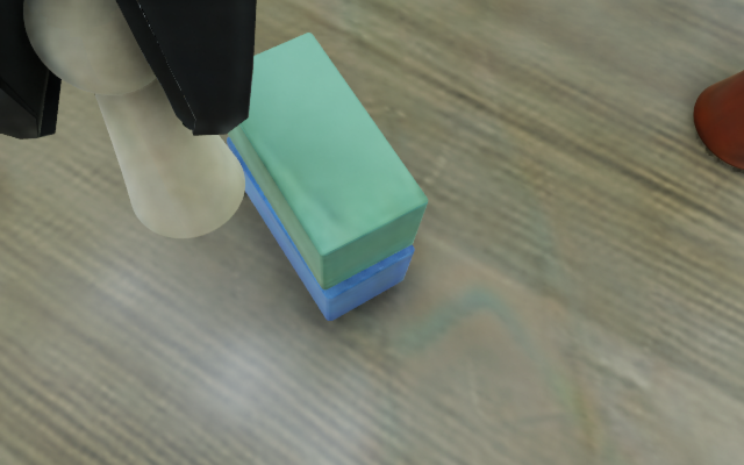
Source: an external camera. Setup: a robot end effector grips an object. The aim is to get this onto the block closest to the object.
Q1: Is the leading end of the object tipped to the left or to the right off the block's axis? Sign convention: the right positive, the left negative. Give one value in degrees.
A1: 1
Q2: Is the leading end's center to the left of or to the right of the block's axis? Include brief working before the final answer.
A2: Leading end at (189, 189), block at (315, 135)
Gap along the axis ≈ 3.7 mm
Pushed straight on, it lands at (193, 196)
Its miss has a component of 134.0 px to the left
Scale that way ≈ 4.26 px/mm
Offset = 134.0 / 4.26 = 31.5 mm
Answer: Left
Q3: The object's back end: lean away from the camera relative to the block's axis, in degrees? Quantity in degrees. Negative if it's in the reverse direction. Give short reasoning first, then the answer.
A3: If it were straight, the object would be seen about 29° from end-on
It's seen about 33° from end-on
Its back end leans 33 - 29 = 4° further from the camera, so its leading end points nearer to the camera
Answer: 4
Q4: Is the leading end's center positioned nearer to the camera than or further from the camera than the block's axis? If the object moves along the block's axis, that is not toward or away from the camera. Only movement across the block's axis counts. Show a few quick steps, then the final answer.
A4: Leading end at (189, 189), block at (315, 135)
Gap along the axis ≈ 3.7 mm
Pushed straight on, it lands at (193, 196)
Its miss has a component of 33.0 px nearer to the camera
Scale that way ≈ 3.72 px/mm
Offset = 33.0 / 3.72 = 8.9 mm
Answer: Nearer
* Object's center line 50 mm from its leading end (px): (103, 24)
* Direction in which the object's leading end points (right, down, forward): [-0.03, 0.42, 0.91]
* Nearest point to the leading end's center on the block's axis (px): (315, 126)
